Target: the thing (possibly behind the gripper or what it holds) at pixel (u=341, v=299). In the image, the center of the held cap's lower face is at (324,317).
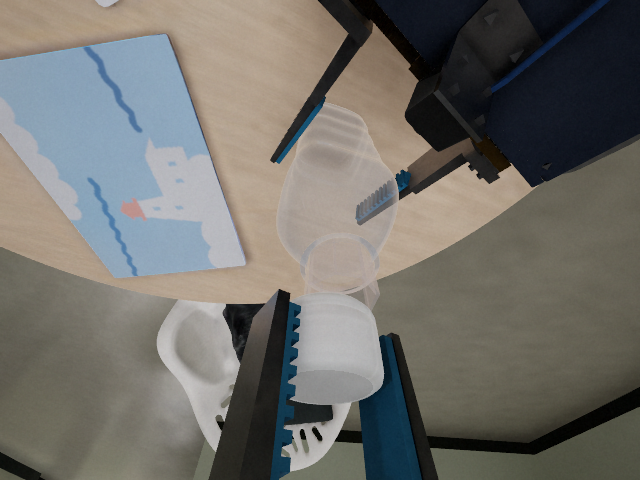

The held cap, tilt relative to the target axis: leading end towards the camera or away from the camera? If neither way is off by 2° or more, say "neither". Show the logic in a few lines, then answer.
Leading end at (324,317)
20 mm back along its center line: (325,382)
If it were straight, that would be at (325,379)
The difference has a component of 3.4 px away from the camera
At about 1.73 px/mm, that's 3.4 / 1.73 = 2.0 mm
Its back end leans asin(2.0 / 20) = 6° that way, so its leading end points towards the camera
Final answer: towards

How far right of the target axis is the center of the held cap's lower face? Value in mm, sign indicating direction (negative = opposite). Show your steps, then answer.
Leading end at (324,317), target at (341,299)
Gap along the axis ≈ 7.4 mm
Pushed straight on, it lands at (324,300)
Its miss has a component of 16.4 px left
Scale that way ≈ 2.79 px/mm
Offset = 16.4 / 2.79 = 5.9 mm
Final answer: -5.9

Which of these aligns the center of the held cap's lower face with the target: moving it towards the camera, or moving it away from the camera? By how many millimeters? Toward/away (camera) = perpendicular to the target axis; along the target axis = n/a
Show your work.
Leading end at (324,317), target at (341,299)
Gap along the axis ≈ 7.4 mm
Pushed straight on, it lands at (324,300)
Its miss has a component of 1.0 px away from the camera
Scale that way ≈ 1.85 px/mm
Offset = 1.0 / 1.85 = 0.5 mm
Final answer: 0.5 mm towards
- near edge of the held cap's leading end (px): (322,289)
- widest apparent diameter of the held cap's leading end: 94 px
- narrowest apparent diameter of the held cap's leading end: 51 px
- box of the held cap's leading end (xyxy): [277, 289, 372, 340]
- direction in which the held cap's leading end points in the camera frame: [0.01, -0.67, 0.74]
